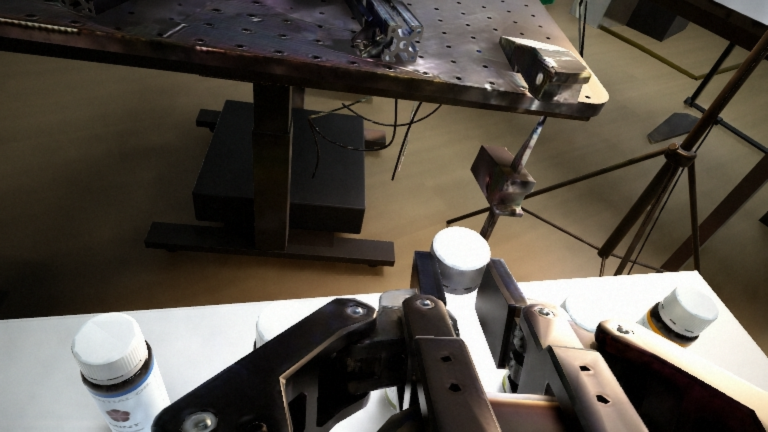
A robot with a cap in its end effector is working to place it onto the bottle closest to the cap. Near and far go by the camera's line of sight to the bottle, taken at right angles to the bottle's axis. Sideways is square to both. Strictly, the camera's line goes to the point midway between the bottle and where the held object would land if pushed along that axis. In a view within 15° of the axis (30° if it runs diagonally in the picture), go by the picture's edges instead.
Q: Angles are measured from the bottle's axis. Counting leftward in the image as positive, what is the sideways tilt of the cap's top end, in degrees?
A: 4.2°

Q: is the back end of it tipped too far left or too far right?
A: left

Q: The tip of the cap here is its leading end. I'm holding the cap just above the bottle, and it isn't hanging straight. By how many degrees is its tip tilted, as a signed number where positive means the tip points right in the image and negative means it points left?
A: 4.2°

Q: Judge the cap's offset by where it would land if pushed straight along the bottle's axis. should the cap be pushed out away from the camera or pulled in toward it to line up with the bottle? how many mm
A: pushed out away from the camera, 2.2 mm

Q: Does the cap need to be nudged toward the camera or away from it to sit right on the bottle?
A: Away from it

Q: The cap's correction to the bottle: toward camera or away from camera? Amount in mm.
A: Away from camera, 2.2 mm.

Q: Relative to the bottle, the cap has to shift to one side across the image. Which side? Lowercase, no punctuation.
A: right

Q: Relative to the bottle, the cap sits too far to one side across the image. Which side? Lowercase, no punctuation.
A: left
